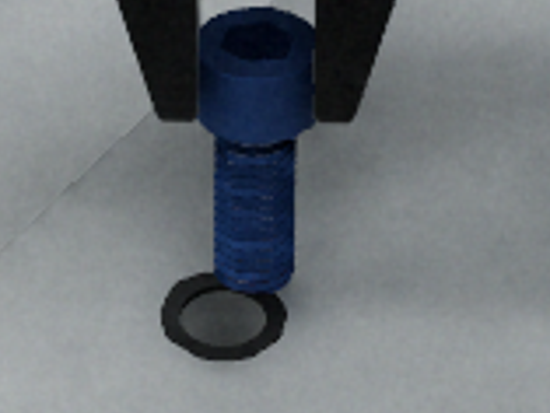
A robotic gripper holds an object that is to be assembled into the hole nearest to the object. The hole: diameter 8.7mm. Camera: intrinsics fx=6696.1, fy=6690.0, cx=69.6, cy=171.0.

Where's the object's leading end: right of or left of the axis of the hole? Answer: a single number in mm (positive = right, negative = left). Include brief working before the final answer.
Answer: Lower end at (254, 273), hole at (223, 315)
Gap along the axis ≈ 1.2 mm
Pushed straight in, it lands at (254, 282)
Its miss has a component of 31.0 px right
Scale that way ≈ 9.9 px/mm
Offset = 31.0 / 9.9 = 3.1 mm
=> +3.1
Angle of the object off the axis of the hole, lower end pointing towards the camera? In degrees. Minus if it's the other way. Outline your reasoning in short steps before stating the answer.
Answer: If it were straight, the object would be seen about 46° from end-on
It's seen about 54° from end-on
Its tail end leans 54 - 46 = 8° away from the camera, so its lower end points towards the camera
=> +8
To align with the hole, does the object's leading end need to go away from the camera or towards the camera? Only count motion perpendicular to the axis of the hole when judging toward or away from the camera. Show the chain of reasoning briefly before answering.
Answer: Lower end at (254, 273), hole at (223, 315)
Gap along the axis ≈ 1.2 mm
Pushed straight in, it lands at (254, 282)
Its miss has a component of 33.3 px away from the camera
Scale that way ≈ 6.95 px/mm
Offset = 33.3 / 6.95 = 4.8 mm
=> towards
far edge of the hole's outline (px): (223, 284)
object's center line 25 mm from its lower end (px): (258, 70)
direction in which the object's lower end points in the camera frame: [0.00, 0.81, 0.58]
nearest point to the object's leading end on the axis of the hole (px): (223, 306)
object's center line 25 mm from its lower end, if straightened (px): (255, 92)
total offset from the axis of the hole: 5.7 mm
